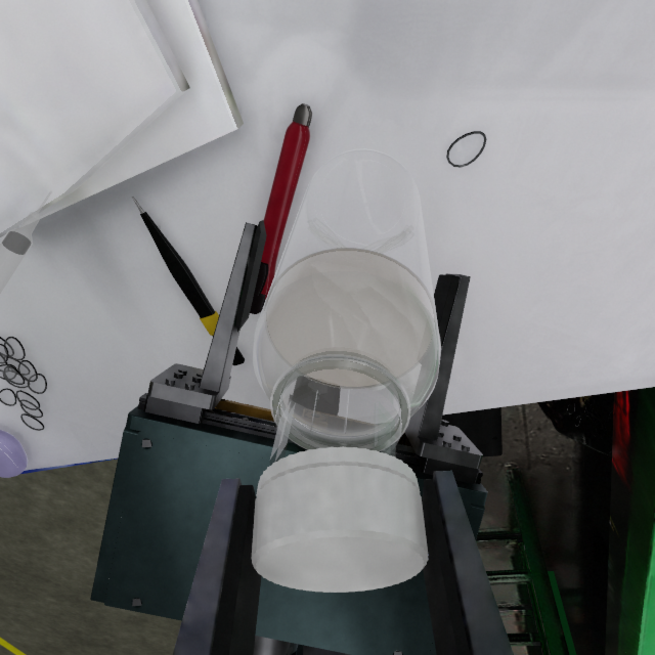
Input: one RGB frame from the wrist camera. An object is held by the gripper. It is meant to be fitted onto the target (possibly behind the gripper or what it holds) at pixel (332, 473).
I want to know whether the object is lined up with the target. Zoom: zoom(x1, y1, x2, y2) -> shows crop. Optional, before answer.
zoom(230, 350, 500, 620)
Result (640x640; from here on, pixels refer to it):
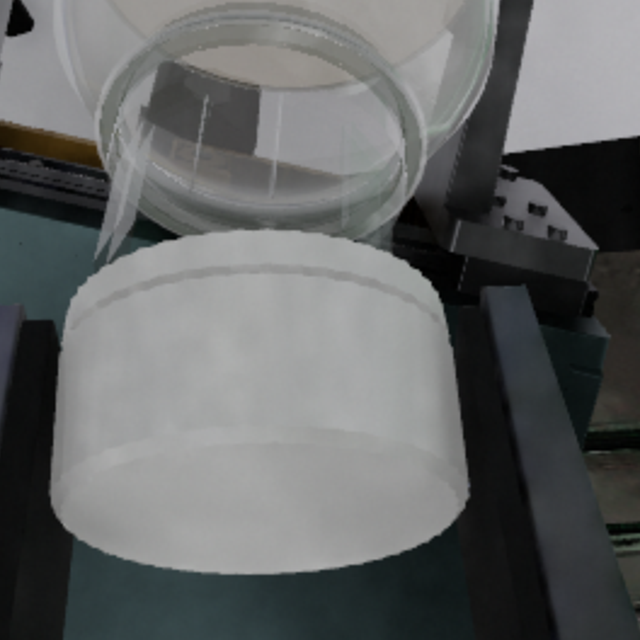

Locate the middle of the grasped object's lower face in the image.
x=254, y=323

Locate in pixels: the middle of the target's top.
x=243, y=292

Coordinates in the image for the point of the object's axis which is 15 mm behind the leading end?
x=258, y=476

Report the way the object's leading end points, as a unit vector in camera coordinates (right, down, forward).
[-0.01, -0.73, 0.69]

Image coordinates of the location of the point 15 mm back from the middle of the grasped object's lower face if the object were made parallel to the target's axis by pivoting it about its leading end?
x=241, y=462

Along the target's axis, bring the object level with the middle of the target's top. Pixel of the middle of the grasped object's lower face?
x=259, y=269

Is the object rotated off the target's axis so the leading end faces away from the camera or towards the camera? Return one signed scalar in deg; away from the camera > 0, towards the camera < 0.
-10

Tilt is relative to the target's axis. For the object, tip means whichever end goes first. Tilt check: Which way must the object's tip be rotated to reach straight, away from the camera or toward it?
The tip must be rotated 10° away from the camera.

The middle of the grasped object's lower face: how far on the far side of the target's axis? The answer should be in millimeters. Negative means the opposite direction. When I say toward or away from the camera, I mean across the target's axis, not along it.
-4.2

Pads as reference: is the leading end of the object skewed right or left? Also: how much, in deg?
0 degrees

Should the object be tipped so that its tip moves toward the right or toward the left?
Its tip should move toward the right.

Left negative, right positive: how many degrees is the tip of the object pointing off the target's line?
-7°
